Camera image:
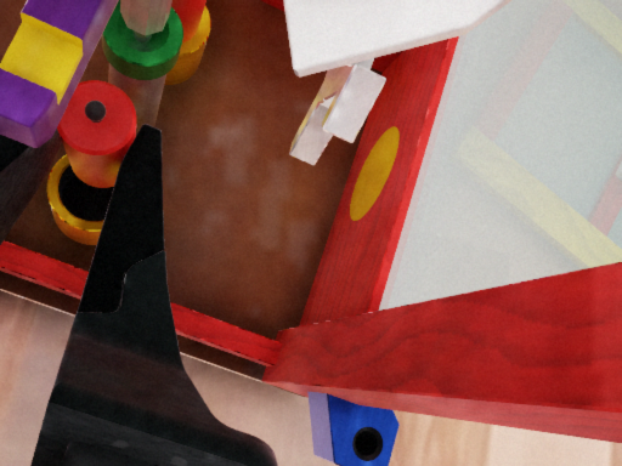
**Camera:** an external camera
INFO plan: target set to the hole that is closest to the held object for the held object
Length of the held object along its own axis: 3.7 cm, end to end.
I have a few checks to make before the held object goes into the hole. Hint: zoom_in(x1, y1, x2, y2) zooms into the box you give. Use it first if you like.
zoom_in(20, 30, 230, 240)
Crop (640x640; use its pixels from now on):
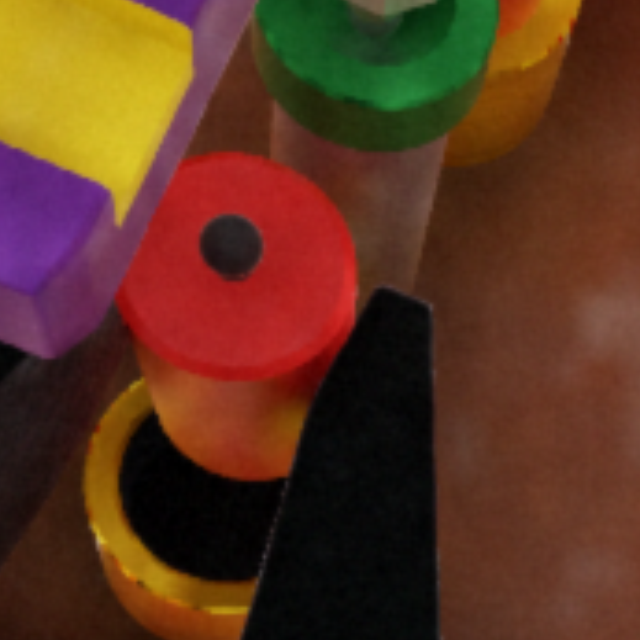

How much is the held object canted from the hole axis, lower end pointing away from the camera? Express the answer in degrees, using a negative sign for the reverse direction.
4.0

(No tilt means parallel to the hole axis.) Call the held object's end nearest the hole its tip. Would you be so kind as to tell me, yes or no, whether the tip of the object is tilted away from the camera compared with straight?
Yes
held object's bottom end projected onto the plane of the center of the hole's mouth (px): (253, 402)
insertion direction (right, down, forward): [-0.30, 0.19, 0.93]
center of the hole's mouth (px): (226, 482)

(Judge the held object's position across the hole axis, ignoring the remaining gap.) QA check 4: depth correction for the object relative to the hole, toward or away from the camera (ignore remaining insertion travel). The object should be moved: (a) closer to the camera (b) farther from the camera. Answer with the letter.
a

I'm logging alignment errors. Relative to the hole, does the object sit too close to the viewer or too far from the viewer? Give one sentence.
It sits too far from the viewer.

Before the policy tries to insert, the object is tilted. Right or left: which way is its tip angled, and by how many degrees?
Right, 2.3 degrees

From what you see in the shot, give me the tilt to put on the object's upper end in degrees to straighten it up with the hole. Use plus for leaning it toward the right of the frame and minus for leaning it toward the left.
2.3°
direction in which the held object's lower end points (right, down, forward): [-0.27, 0.12, 0.95]
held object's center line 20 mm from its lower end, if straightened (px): (255, 297)
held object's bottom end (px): (253, 389)
